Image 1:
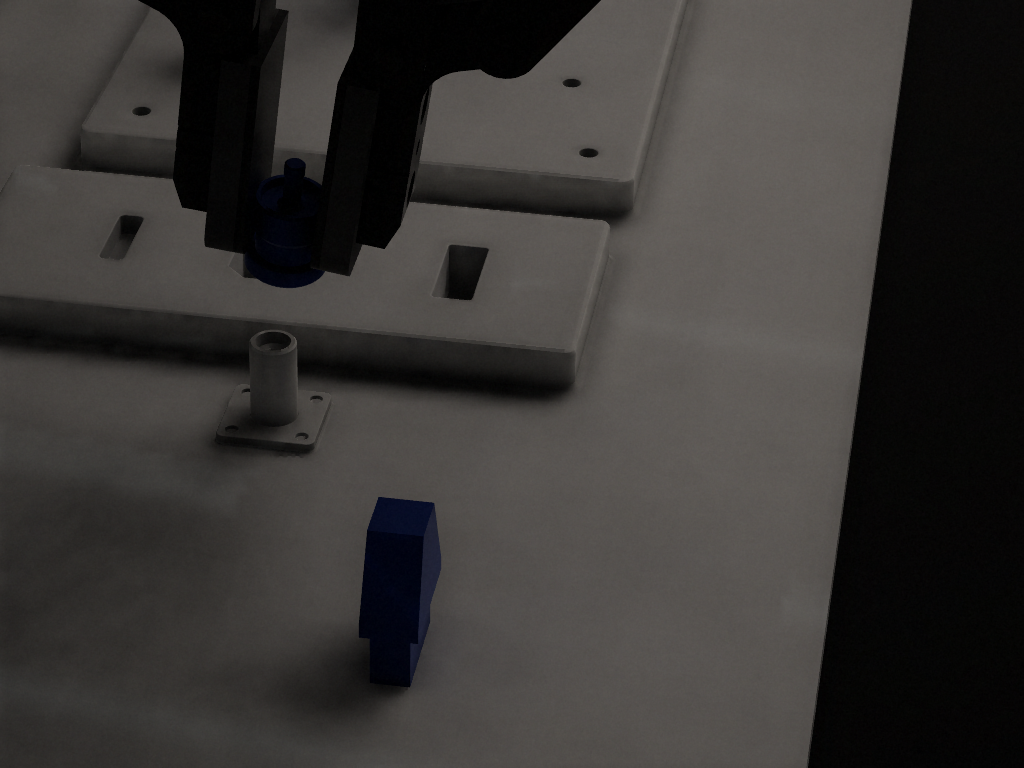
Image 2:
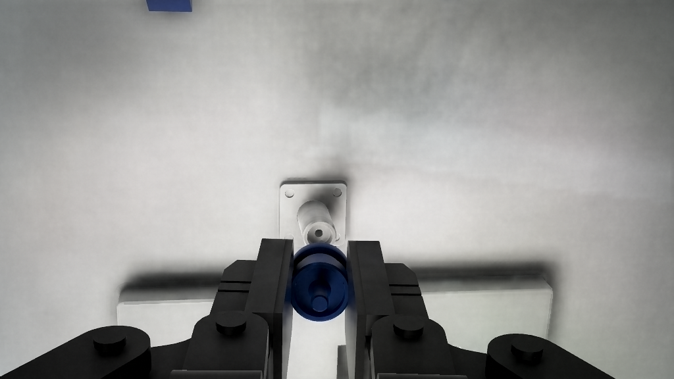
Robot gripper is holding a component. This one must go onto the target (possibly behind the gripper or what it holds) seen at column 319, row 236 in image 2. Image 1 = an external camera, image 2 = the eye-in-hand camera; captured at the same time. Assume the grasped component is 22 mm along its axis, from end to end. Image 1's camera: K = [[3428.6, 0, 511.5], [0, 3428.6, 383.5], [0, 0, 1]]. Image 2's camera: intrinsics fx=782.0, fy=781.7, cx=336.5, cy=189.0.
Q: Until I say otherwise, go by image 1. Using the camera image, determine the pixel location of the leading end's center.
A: (285, 263)
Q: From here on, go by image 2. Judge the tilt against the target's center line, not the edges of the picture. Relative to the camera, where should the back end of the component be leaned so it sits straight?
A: Away from the camera
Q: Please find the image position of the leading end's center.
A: (319, 272)
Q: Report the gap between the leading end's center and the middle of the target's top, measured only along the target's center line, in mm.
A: 13.8 mm
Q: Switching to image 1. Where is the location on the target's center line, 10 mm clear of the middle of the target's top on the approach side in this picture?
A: (272, 291)
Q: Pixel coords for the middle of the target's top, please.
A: (273, 341)
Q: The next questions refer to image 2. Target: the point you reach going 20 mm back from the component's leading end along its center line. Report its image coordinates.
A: (319, 301)
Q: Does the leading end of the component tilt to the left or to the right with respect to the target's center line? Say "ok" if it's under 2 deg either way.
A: Right
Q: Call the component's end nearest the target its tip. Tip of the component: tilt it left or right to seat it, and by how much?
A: Left by 4°
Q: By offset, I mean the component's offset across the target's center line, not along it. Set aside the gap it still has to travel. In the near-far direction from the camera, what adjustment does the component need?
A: Move it nearer the camera.
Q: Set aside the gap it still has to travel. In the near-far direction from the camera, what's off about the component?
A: It's too far from the camera.
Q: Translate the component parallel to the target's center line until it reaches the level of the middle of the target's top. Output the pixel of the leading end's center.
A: (312, 249)
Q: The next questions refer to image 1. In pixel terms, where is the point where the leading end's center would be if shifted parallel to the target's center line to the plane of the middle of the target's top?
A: (286, 332)
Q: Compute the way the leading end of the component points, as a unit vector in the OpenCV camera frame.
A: [-0.12, 0.76, 0.64]
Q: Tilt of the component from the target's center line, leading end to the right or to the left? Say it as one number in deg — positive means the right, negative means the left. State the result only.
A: -5
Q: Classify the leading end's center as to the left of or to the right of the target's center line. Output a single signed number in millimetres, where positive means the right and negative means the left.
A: 2.3
